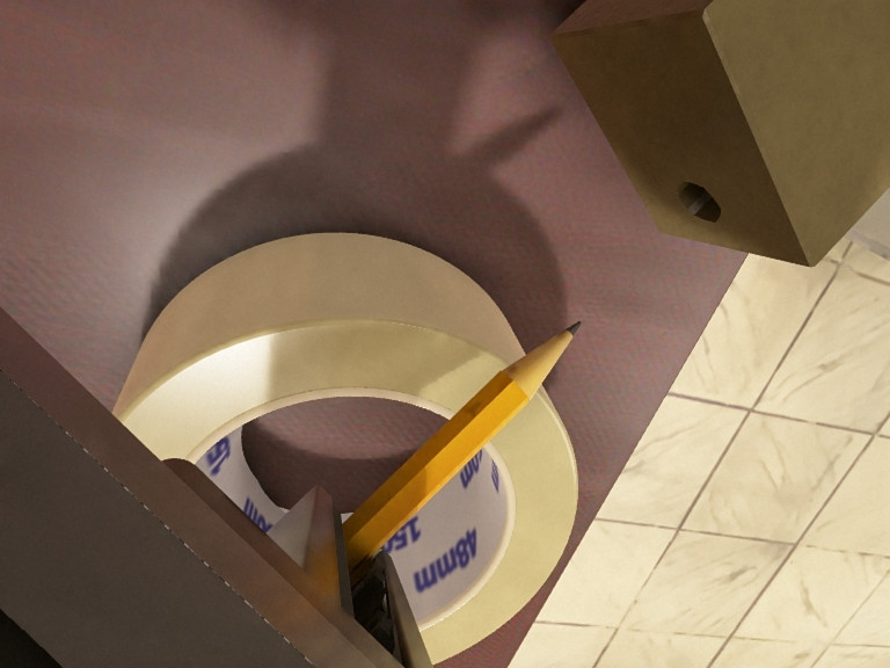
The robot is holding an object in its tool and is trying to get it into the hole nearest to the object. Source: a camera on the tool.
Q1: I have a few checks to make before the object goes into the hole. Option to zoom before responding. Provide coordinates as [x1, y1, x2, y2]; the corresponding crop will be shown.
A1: [480, 90, 820, 430]
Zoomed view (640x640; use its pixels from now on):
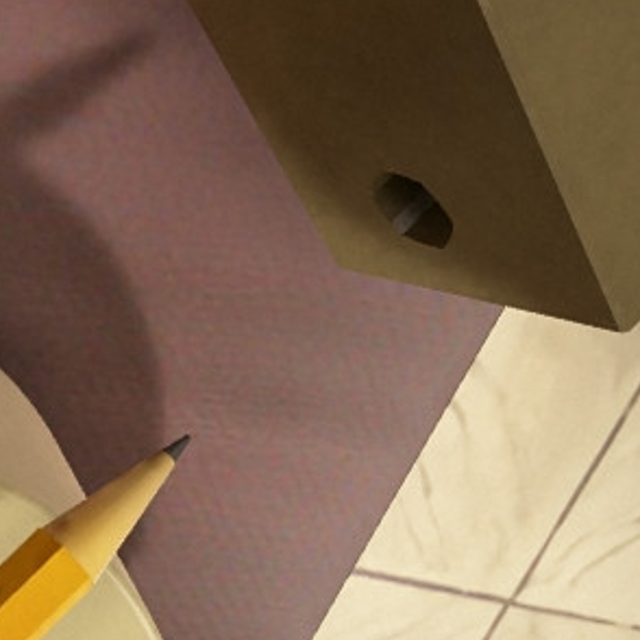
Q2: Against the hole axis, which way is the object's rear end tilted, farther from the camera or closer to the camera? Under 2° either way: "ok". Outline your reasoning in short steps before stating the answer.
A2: Leading end at (189, 436)
20 mm back along its center line: (44, 578)
If it were straight, that would be at (47, 581)
The difference has a component of 0.2 px closer to the camera
At about 1.02 px/mm, that's 0.2 / 1.02 = 0.2 mm
Its rear end leans asin(0.2 / 20) = 1° that way, so its leading end points farther from the camera
Final answer: ok
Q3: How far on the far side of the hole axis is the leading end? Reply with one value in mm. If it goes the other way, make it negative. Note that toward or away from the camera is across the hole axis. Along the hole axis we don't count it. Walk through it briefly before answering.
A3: Leading end at (189, 436), hole at (411, 210)
Gap along the axis ≈ 34.8 mm
Pushed straight in, it lands at (424, 195)
Its miss has a component of 20.3 px closer to the camera
Scale that way ≈ 5.0 px/mm
Offset = 20.3 / 5.0 = 4.1 mm
Final answer: -4.1
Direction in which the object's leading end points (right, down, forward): [0.72, -0.68, 0.11]
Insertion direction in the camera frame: [0.71, -0.70, 0.10]
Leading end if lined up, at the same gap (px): (182, 444)
